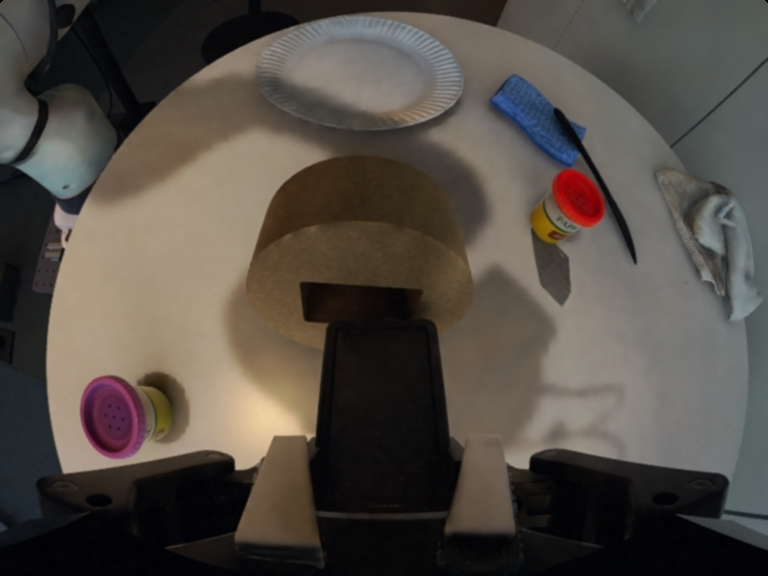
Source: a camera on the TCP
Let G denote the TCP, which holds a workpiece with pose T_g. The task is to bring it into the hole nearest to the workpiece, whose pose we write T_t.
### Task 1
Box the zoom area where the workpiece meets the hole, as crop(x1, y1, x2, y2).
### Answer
crop(230, 230, 550, 550)
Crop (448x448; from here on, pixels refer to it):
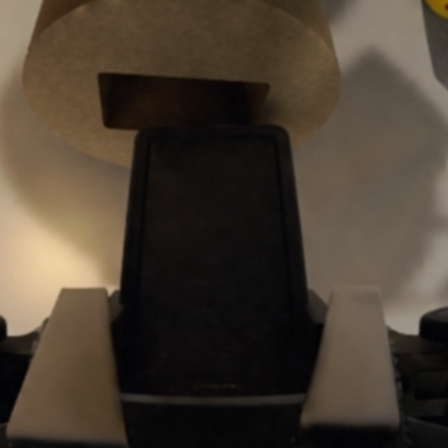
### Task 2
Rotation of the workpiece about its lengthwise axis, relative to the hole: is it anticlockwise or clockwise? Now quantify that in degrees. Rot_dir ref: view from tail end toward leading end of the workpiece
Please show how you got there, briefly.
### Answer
Across its leading end, its midline runs from (146, 148) to (278, 147)
Matched to the hole, that would run from (145, 143) to (277, 152)
So it's rolled about 8° anticlockwise
=> 8° anticlockwise
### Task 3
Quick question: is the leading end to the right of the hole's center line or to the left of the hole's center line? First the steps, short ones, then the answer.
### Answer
Leading end at (212, 148), hole at (180, 107)
Gap along the axis ≈ 10.7 mm
Pushed straight in, it lands at (211, 122)
Its miss has a component of 30.9 px to the right
Scale that way ≈ 2.84 px/mm
Offset = 30.9 / 2.84 = 10.9 mm
=> right
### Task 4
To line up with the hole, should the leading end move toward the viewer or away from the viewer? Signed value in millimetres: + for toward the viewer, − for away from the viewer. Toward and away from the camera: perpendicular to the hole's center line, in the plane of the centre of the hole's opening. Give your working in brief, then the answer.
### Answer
Leading end at (212, 148), hole at (180, 107)
Gap along the axis ≈ 10.7 mm
Pushed straight in, it lands at (211, 122)
Its miss has a component of 14.3 px away from the viewer
Scale that way ≈ 1.49 px/mm
Offset = 14.3 / 1.49 = 9.6 mm
=> 9.6
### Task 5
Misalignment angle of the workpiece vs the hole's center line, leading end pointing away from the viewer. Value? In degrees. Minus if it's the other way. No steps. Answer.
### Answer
6
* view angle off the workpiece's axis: 56°
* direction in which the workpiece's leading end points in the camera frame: [-0.01, -0.74, 0.67]
